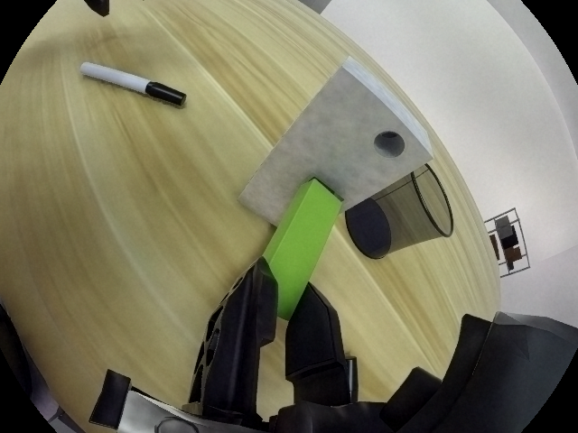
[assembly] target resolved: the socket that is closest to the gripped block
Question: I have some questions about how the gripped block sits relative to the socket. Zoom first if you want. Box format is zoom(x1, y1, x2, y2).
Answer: zoom(240, 130, 420, 310)
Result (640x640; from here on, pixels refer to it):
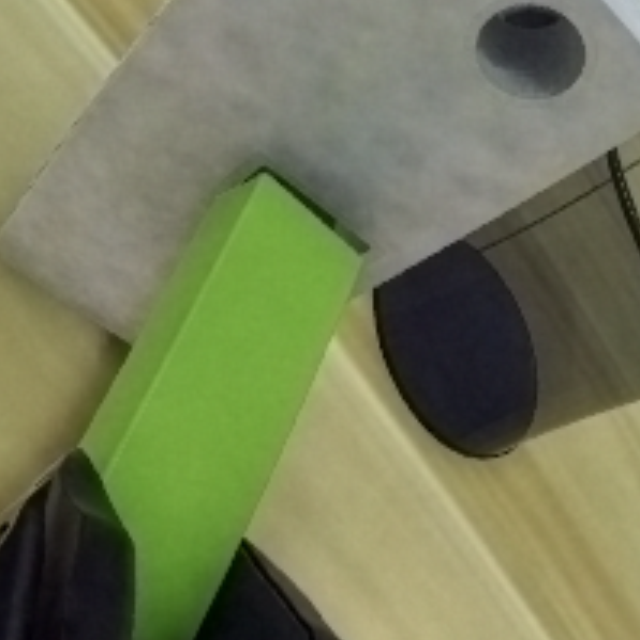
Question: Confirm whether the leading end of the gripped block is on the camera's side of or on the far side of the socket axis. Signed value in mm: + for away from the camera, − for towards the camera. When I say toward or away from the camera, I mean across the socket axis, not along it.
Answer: -5
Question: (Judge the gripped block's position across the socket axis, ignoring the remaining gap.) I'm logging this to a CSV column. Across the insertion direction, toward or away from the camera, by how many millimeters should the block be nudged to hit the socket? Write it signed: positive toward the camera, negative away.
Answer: -5
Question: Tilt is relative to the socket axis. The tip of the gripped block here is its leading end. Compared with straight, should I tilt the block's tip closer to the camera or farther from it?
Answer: Farther from the camera.
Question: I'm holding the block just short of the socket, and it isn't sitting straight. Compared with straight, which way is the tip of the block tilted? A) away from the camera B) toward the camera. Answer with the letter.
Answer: B
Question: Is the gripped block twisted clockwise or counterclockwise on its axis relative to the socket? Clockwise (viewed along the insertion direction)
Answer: Clockwise
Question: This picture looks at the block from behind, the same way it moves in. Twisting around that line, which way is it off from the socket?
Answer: Clockwise.
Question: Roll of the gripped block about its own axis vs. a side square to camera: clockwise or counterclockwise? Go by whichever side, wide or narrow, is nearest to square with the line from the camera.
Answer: Clockwise
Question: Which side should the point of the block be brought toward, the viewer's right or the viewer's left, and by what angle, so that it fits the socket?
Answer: The viewer's left, 5°
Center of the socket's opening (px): (293, 226)
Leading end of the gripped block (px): (290, 226)
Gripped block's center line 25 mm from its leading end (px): (230, 350)
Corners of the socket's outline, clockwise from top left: (214, 206), (264, 164), (372, 247), (317, 281)
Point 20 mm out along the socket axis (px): (262, 313)
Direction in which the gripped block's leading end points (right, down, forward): [0.43, -0.81, 0.40]
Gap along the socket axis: 4 mm
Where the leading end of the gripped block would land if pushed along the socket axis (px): (296, 208)
